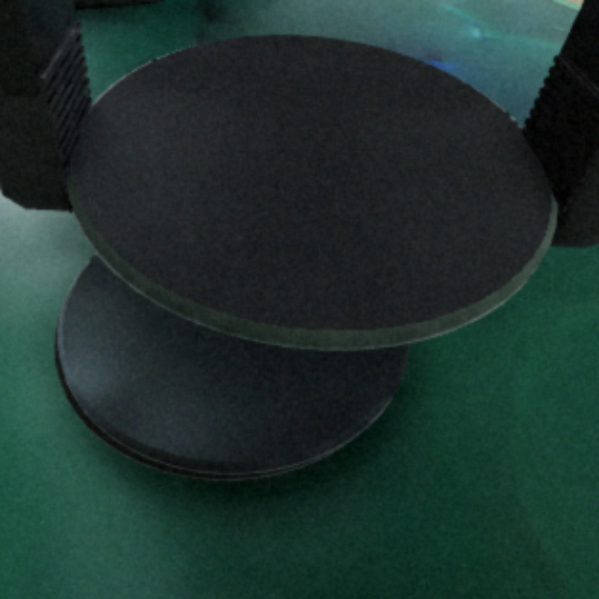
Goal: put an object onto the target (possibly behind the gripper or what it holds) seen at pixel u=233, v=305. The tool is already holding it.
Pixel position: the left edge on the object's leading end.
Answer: [77, 142]

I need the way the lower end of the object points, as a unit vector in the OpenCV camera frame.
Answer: [-0.02, 0.62, 0.78]

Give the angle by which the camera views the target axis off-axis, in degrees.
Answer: 43.8

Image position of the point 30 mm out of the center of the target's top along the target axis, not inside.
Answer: [236, 160]

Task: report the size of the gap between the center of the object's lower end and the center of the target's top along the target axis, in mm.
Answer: 32.0

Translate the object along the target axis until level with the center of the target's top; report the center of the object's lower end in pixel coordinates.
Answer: [286, 317]

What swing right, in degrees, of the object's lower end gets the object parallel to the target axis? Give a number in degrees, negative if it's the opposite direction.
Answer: 1.5

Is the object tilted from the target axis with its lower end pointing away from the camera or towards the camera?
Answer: Away

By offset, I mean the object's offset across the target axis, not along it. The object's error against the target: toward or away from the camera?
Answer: Toward
